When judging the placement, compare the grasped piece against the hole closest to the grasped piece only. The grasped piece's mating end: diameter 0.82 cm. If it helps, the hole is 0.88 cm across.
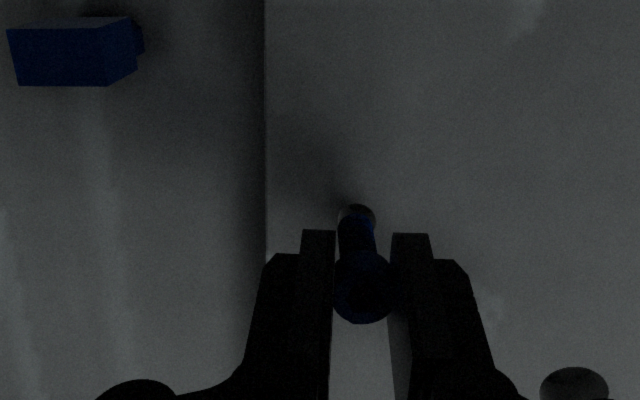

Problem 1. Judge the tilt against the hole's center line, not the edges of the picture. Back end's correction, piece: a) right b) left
b
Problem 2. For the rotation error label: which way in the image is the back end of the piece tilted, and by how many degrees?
Right, 10.2°
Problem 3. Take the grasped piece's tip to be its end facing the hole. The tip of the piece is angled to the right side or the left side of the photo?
It is angled to the left side.
